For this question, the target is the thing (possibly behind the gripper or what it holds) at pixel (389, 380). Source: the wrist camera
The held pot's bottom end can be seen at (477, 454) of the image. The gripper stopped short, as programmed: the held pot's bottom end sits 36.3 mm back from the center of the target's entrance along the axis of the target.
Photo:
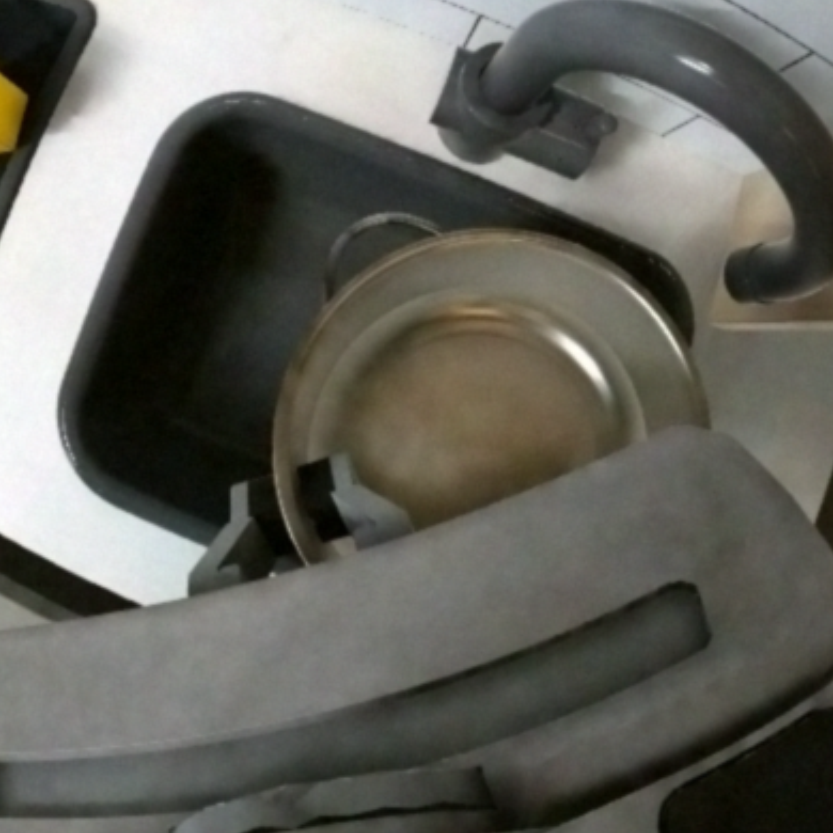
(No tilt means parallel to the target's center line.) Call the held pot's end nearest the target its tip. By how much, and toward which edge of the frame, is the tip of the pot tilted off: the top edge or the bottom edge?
16° toward the bottom edge
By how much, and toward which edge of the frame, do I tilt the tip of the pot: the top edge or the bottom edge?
16° toward the top edge
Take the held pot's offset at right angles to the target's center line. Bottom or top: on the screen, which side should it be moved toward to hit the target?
top
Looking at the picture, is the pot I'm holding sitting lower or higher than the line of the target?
lower
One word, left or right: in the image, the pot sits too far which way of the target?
right
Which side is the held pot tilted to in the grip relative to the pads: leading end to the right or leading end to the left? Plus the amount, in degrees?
Left, 2 deg
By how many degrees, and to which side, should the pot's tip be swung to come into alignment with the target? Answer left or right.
5 degrees, left
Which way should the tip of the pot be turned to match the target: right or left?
Left
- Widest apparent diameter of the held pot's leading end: 279 px
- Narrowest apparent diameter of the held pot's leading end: 274 px
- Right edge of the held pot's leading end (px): (612, 443)
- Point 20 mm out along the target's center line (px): (394, 385)
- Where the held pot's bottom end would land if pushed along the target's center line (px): (457, 436)
